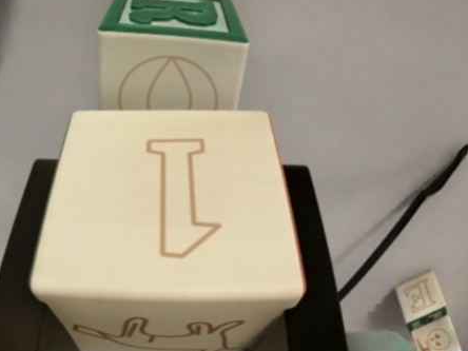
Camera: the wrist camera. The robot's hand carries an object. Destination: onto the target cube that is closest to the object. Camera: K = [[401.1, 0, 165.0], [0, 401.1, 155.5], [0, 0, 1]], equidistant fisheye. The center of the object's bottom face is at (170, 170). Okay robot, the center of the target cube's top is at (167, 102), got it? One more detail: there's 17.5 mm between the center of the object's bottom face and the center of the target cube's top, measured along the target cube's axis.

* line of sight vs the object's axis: 49 degrees
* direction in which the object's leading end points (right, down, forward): [0.03, -0.74, 0.68]
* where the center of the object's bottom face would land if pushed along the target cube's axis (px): (173, 115)

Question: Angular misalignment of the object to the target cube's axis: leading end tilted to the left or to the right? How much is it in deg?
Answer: left, 1 degree

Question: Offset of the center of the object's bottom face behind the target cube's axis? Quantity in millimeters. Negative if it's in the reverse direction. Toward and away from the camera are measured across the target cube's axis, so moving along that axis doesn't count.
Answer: 3.2

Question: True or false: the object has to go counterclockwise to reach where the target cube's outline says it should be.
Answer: False.

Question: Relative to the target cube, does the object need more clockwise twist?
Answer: Yes.

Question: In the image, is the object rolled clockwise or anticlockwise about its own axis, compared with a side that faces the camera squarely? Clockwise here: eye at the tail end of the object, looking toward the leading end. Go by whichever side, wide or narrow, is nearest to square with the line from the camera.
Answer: anticlockwise

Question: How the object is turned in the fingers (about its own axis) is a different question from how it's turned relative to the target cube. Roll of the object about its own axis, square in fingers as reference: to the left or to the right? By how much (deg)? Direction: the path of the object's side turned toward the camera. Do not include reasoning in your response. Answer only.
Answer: left, 1 degree

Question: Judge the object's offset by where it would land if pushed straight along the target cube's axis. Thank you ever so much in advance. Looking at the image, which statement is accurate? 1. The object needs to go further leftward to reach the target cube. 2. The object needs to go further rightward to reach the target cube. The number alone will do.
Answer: 1

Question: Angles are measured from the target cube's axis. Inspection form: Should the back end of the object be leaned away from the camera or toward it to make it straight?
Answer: The back end should be leaned 8° toward the camera.

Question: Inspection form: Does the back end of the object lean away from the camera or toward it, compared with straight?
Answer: The back end leans 8° away from the camera.
